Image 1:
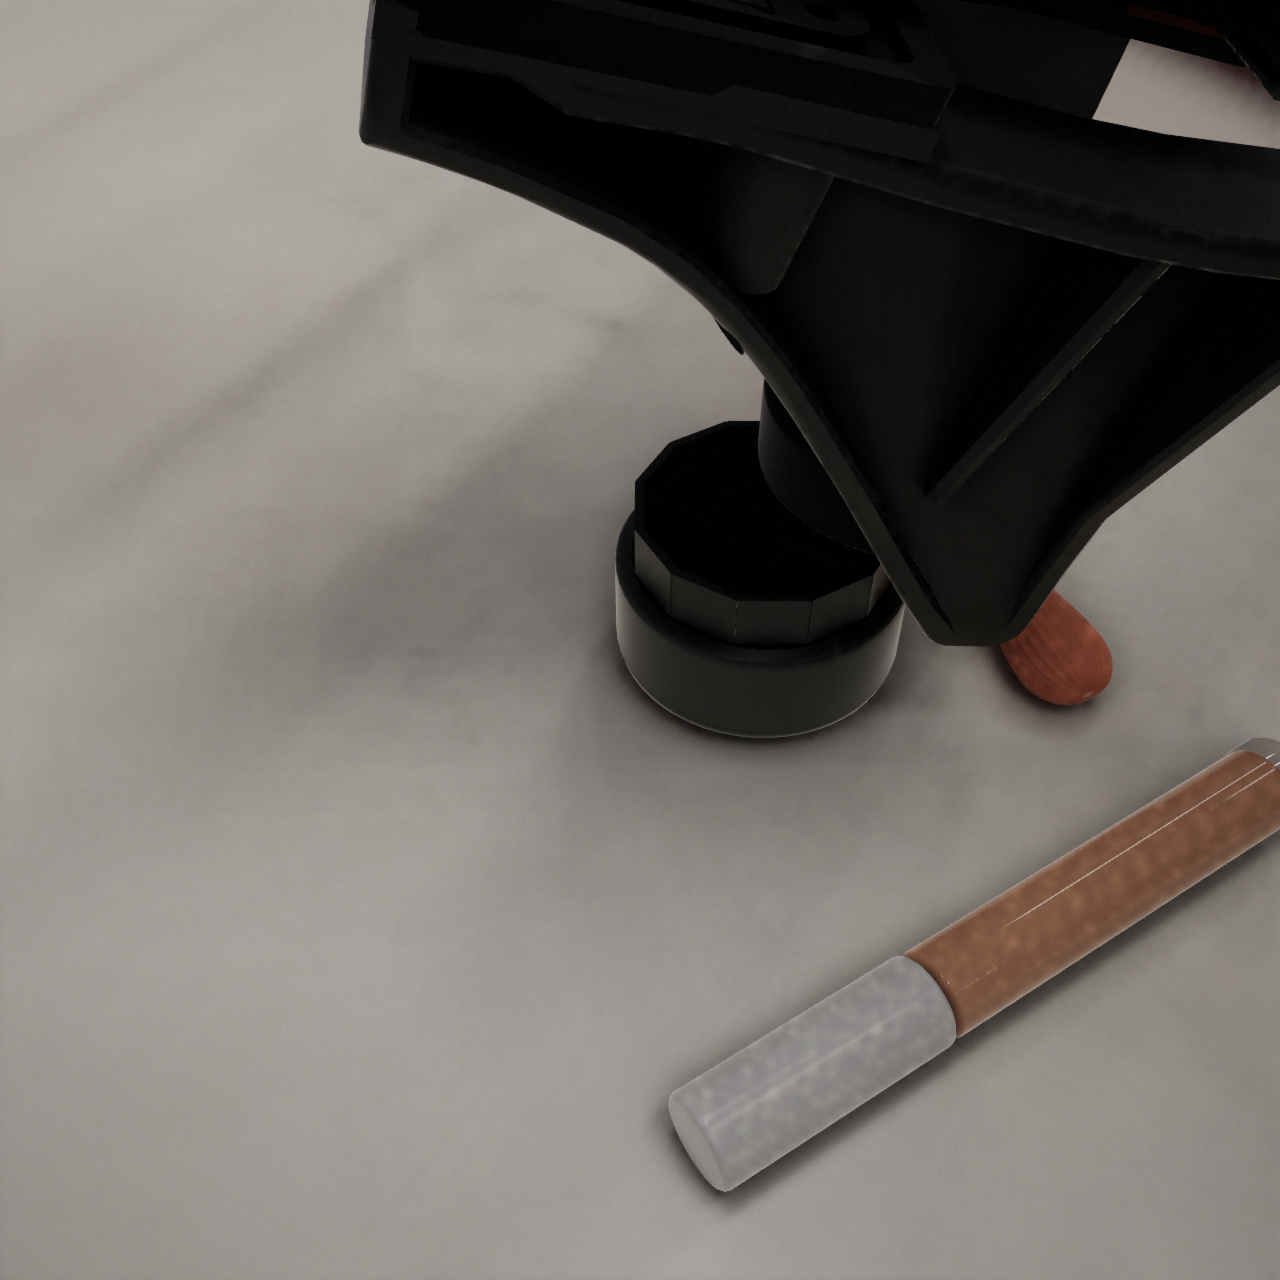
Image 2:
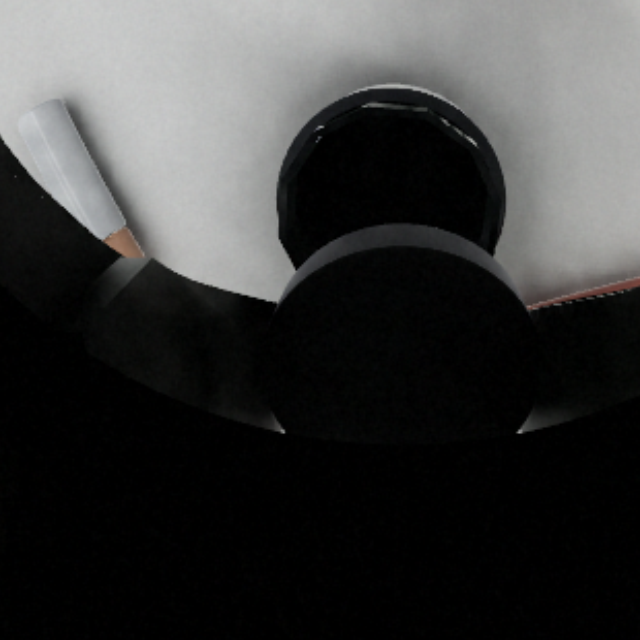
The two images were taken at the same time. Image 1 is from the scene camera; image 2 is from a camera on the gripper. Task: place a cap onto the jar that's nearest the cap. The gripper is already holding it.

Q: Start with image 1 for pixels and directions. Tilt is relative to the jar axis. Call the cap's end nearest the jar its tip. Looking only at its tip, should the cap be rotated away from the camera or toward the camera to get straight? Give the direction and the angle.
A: Away from the camera, 2°
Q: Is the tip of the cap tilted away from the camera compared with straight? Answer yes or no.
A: no
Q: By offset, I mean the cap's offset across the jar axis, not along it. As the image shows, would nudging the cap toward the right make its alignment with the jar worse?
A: Yes
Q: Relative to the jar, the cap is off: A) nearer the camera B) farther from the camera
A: B
